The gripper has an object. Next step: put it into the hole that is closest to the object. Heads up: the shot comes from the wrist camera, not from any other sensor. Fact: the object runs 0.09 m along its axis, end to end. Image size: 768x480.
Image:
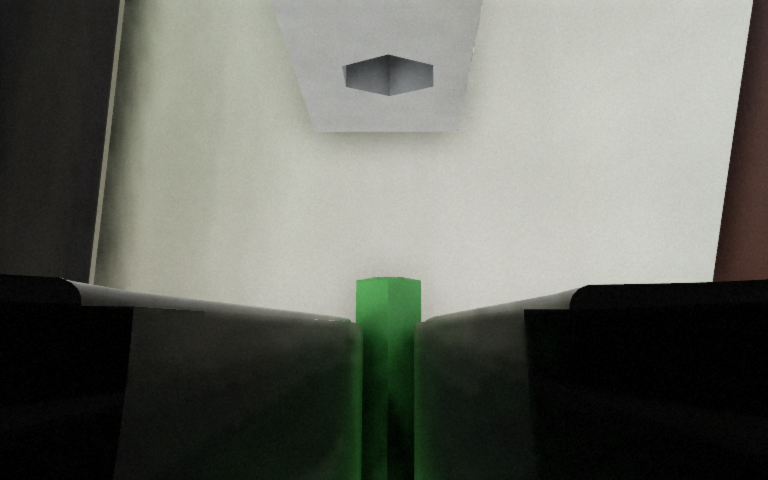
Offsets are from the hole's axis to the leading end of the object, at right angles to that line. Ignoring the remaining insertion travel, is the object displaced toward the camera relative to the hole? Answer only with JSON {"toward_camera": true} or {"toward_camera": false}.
{"toward_camera": false}
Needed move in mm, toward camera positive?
1.7 mm
